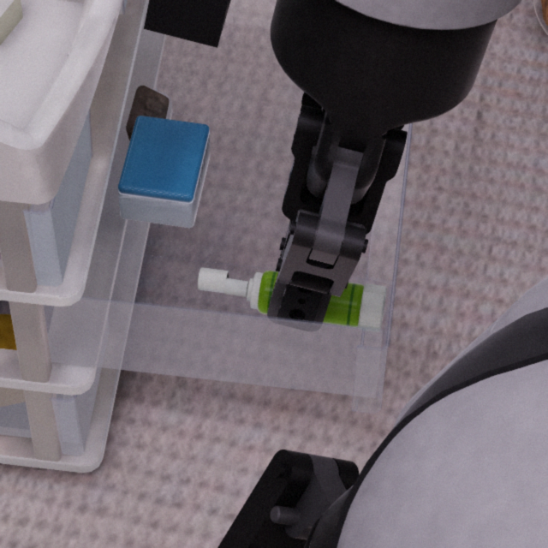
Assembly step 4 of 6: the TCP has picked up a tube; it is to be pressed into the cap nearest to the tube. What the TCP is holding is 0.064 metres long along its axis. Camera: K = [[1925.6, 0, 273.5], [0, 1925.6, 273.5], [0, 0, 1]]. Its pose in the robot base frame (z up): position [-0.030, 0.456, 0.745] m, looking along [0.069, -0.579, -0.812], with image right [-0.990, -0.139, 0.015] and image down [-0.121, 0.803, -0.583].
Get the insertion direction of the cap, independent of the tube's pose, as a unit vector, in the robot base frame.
[1.00, 0.00, 0.00]
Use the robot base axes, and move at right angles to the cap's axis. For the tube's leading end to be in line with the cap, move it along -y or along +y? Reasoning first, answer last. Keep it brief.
Move down in the image ≈ -1.6 mm, along [0.00, 0.82, -0.57]
Move farther from the camera ≈ 4.0 mm, along [0.00, -0.57, -0.82]
y: -1.6 × 0.82 + 4.0 × -0.57 = -3.6 mm
=> -y
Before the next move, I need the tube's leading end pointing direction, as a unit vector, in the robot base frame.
[1.00, -0.03, 0.01]
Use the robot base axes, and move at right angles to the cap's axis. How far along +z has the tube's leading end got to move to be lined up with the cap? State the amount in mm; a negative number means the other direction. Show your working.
Move down in the image ≈ -1.6 mm, along [0.00, 0.82, -0.57]
Move farther from the camera ≈ 4.0 mm, along [0.00, -0.57, -0.82]
z: -1.6 × -0.57 + 4.0 × -0.82 = -2.4 mm
=> -2.4
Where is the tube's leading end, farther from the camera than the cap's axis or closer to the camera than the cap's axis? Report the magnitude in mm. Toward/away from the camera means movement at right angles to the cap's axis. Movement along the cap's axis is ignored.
Can't tell exactly from this view: probably between 19.0 mm closer and 0.0 mm. I'd look again from closer, or from another side.
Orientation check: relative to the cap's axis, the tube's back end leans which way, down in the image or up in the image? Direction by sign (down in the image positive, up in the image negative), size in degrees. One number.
1
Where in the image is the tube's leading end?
(225, 285)
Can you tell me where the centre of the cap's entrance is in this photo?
(226, 281)
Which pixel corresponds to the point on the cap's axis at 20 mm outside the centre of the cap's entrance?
(275, 288)
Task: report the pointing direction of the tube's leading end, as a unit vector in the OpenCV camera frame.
[-0.99, -0.15, 0.08]
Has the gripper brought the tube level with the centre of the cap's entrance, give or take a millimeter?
yes
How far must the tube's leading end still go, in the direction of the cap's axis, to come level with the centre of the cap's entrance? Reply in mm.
0.2 mm
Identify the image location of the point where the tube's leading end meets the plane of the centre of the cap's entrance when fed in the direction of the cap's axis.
(225, 285)
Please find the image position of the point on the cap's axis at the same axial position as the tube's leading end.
(227, 282)
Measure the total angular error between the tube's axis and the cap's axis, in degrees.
2 degrees
